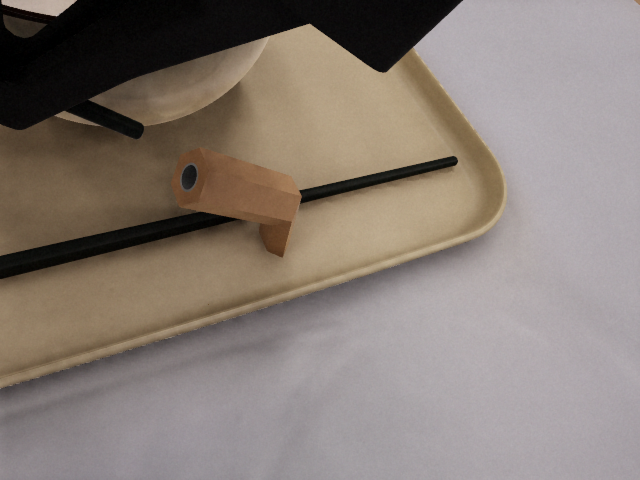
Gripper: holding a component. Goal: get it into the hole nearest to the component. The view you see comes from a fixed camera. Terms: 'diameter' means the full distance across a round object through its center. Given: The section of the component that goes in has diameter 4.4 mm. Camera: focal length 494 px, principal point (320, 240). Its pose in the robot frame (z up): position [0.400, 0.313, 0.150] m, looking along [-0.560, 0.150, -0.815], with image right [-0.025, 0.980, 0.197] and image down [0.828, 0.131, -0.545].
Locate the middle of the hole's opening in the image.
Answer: (189, 177)

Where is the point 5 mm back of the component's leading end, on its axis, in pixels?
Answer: (121, 124)

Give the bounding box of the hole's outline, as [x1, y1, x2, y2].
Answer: [181, 165, 196, 189]

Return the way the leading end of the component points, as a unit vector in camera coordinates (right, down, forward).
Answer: [0.72, 0.26, 0.65]

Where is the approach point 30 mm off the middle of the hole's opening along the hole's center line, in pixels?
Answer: (75, 148)

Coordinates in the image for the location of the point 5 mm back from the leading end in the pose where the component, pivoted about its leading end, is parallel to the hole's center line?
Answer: (122, 126)

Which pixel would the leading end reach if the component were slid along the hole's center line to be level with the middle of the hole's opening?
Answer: (190, 147)

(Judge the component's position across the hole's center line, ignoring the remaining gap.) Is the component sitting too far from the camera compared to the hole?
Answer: Yes

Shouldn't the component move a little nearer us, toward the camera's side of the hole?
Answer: Yes

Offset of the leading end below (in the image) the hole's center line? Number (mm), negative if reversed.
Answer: -7.6

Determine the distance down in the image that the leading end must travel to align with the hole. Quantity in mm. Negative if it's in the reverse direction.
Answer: +7.6

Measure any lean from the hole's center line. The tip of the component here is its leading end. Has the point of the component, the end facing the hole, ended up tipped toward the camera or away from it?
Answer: Toward the camera

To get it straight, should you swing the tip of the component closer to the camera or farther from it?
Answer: farther

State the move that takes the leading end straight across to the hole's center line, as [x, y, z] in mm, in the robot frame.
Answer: [7.4, 0.9, -3.4]

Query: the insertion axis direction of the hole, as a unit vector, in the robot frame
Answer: [-0.35, 0.75, -0.56]

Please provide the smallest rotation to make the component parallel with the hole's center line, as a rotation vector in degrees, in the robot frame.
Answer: [-4, 5, 10]

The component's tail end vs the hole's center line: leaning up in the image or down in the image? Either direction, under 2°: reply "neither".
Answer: up

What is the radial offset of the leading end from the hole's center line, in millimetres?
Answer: 8.2
